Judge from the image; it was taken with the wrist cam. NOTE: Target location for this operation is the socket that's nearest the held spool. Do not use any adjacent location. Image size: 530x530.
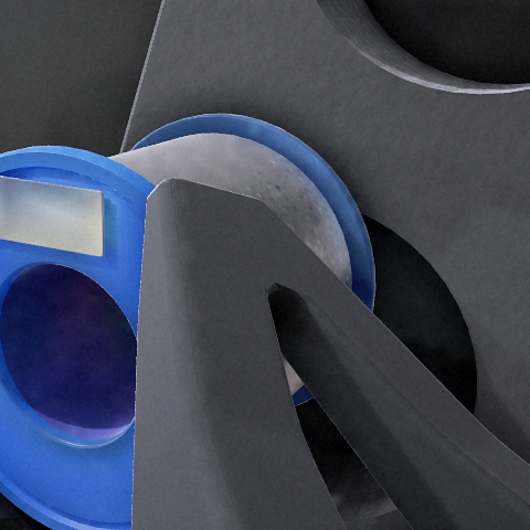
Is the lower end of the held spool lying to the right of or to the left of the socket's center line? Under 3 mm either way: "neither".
left
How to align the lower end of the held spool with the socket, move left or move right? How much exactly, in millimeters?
11 mm right
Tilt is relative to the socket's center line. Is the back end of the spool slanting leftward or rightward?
It slants leftward.
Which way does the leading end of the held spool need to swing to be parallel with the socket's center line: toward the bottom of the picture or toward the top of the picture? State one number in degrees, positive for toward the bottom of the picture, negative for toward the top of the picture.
2
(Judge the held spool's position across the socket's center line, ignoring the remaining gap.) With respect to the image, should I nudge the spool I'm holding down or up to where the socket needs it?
down
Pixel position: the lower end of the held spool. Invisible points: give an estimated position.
[226, 266]
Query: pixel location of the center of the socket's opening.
[297, 364]
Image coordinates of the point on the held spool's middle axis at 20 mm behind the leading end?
[157, 304]
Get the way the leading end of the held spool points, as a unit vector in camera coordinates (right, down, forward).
[0.56, -0.26, 0.79]
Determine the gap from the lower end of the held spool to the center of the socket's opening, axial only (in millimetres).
3
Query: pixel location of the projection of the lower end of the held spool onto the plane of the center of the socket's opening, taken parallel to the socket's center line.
[233, 262]
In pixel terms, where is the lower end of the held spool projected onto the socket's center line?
[291, 370]
